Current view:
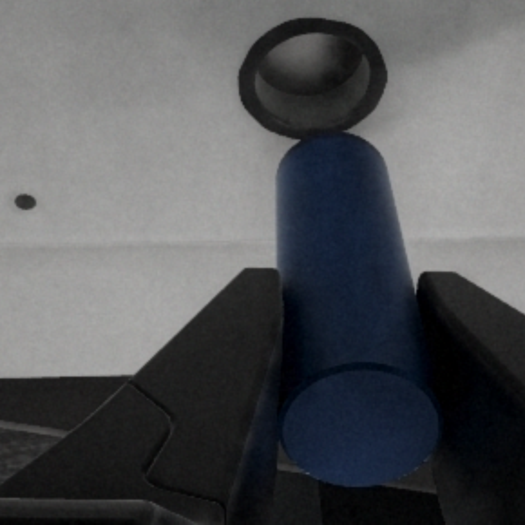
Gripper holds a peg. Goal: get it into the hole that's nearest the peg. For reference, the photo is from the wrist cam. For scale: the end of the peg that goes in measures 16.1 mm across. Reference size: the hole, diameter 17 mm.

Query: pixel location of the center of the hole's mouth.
(313, 82)
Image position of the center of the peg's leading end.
(331, 180)
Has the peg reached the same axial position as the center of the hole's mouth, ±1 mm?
No
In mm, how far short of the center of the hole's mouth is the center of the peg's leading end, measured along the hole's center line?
13.0 mm
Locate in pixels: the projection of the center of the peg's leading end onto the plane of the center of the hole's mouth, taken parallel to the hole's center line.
(322, 123)
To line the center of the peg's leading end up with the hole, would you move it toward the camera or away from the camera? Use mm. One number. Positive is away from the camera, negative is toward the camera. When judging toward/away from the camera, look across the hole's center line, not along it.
-7.9
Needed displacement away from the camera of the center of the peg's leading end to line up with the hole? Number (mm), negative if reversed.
-7.9
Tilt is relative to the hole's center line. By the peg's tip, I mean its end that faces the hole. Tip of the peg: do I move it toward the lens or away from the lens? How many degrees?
Toward the lens, 14°
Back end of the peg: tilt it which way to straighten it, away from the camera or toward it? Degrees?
Away from the camera, 14°
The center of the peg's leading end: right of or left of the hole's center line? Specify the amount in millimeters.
Right, 0.5 mm
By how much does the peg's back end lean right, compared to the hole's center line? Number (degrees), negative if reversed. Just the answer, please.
-1
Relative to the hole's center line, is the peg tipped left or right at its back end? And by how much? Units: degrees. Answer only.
Left, 1°
